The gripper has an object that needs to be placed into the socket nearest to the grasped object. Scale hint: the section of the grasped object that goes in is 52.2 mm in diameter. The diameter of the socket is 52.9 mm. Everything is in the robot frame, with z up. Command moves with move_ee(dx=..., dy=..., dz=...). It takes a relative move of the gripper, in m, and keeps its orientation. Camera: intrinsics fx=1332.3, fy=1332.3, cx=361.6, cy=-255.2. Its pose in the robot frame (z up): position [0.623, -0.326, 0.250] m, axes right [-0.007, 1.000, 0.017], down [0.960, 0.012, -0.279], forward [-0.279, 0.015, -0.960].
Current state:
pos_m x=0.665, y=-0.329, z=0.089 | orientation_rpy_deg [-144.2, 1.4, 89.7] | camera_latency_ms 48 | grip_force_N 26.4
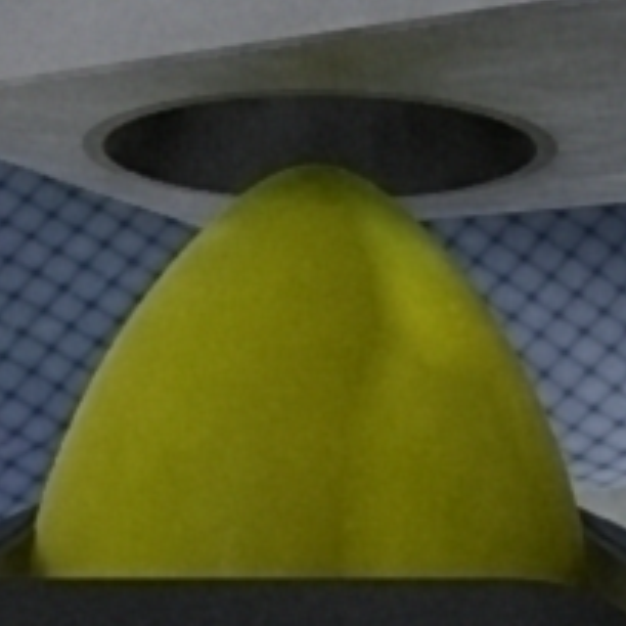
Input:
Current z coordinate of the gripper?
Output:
0.089
